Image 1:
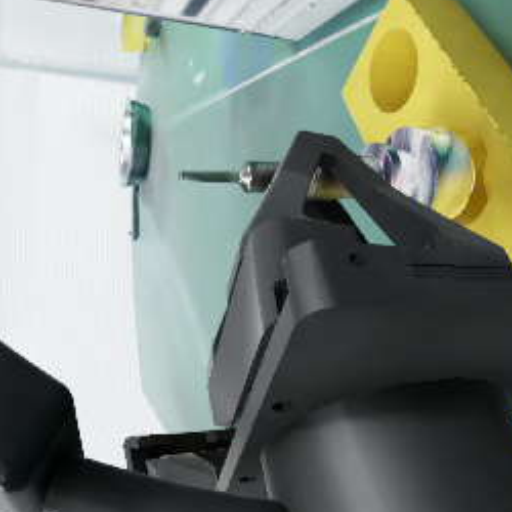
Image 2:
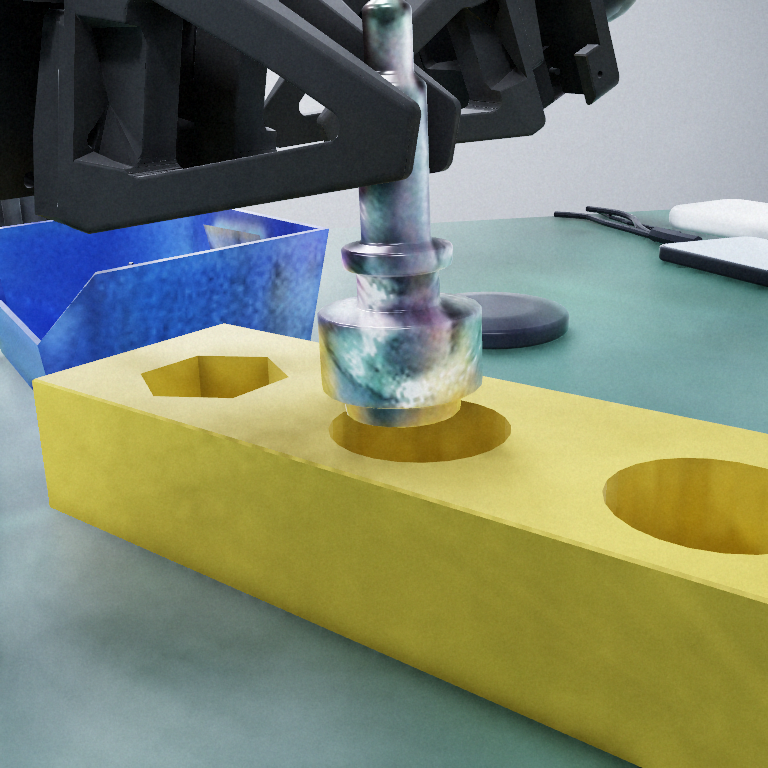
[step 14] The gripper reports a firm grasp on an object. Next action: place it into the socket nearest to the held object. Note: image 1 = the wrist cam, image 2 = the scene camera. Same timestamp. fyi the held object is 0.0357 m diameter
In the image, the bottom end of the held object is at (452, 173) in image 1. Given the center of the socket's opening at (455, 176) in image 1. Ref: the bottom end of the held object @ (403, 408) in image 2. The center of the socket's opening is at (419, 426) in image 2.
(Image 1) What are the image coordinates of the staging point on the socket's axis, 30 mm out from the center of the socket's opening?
(394, 176)
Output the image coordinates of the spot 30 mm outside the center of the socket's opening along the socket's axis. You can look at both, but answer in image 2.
(418, 298)
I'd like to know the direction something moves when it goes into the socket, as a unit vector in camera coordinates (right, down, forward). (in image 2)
[0.02, 0.95, 0.32]
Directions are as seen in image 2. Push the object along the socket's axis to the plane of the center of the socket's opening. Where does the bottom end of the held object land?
(403, 429)
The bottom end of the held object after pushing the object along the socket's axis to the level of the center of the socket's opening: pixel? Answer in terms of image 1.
(462, 173)
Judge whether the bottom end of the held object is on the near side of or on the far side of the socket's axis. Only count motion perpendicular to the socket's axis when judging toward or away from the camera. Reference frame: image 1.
near side
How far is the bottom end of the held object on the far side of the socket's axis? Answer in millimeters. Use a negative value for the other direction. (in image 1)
-3.9
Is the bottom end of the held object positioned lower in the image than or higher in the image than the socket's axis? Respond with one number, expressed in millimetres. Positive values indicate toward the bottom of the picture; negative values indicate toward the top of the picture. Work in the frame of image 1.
-0.9
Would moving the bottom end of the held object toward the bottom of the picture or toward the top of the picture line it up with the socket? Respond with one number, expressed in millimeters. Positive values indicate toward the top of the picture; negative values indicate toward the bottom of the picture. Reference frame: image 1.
-0.9
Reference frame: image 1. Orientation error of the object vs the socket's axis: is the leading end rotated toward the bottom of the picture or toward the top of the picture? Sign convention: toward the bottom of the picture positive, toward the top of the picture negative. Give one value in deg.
-1
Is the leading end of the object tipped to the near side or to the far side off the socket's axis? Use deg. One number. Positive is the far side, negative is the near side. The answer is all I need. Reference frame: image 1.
1
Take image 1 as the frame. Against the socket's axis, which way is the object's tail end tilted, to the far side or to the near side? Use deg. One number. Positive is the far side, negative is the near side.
-1
